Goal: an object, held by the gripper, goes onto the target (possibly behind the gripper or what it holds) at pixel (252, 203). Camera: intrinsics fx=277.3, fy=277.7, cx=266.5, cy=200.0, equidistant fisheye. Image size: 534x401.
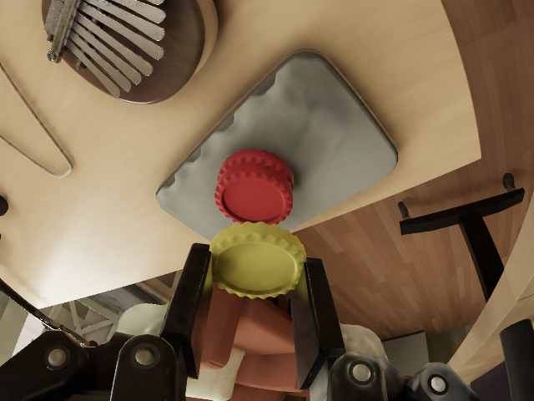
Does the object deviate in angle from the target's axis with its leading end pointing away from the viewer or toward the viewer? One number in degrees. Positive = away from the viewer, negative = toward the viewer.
9
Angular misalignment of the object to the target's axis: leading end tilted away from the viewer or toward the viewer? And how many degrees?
away, 9°
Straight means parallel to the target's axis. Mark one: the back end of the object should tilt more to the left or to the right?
left
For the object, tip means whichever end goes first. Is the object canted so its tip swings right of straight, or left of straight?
Left
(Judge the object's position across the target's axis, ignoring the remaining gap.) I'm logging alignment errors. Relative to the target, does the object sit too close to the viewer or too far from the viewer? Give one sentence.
It sits too close to the viewer.
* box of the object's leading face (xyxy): [208, 220, 305, 286]
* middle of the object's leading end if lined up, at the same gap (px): (241, 261)
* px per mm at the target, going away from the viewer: 1.7
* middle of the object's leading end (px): (256, 257)
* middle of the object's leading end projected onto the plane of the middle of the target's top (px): (265, 198)
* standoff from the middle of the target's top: 27.5 mm
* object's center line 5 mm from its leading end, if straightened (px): (254, 270)
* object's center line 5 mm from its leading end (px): (255, 269)
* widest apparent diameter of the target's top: 79 px
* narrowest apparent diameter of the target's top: 55 px
